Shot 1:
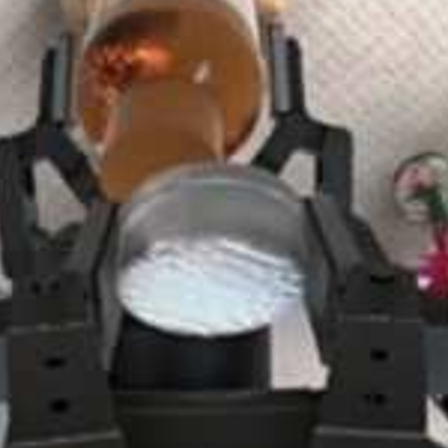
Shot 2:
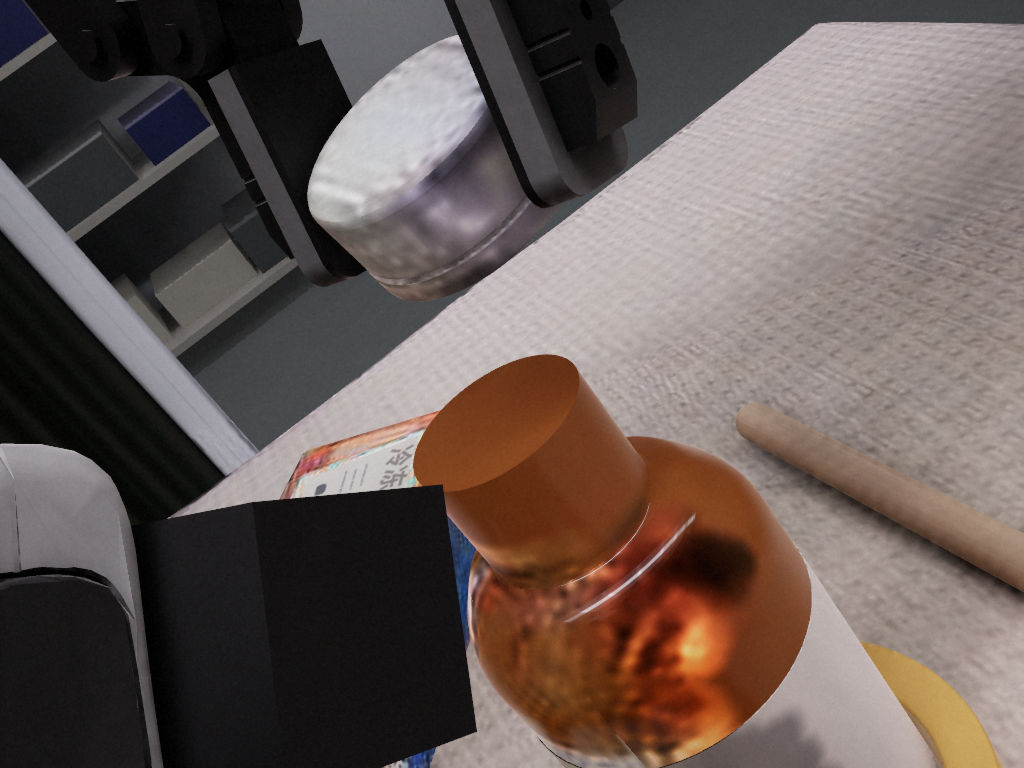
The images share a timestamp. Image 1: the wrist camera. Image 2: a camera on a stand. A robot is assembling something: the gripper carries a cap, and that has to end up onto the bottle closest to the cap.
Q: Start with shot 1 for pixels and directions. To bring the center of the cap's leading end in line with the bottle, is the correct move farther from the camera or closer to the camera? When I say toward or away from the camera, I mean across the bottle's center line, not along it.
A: farther
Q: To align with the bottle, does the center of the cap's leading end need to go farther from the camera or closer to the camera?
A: farther
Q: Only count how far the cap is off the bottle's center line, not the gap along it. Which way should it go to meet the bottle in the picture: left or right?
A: Left
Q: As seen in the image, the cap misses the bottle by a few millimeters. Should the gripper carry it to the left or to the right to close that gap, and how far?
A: To the left, 12.7 mm
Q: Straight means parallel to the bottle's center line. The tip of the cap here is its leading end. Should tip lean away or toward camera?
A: away
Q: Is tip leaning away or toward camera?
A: toward
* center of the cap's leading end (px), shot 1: (212, 221)
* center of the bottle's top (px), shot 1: (160, 176)
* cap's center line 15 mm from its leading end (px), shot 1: (213, 277)
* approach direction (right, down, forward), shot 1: [0.01, -0.46, 0.89]
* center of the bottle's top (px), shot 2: (494, 419)
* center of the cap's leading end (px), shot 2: (477, 202)
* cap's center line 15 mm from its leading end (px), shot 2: (419, 138)
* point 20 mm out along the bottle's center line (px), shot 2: (432, 334)
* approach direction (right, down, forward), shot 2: [0.51, 0.72, 0.46]
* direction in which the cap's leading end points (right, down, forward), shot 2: [0.58, 0.56, 0.59]
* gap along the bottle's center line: 34.0 mm
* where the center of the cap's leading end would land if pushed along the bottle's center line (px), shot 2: (579, 356)
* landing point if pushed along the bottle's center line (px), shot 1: (207, 135)
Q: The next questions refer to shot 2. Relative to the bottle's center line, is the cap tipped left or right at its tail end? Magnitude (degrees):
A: left, 8 degrees
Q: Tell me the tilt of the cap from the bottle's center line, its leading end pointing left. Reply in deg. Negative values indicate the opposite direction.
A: -8
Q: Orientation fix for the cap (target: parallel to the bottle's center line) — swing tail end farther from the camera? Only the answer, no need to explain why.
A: yes
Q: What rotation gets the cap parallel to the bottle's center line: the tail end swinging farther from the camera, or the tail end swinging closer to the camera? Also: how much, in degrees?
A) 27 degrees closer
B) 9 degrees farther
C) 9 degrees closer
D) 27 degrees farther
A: B
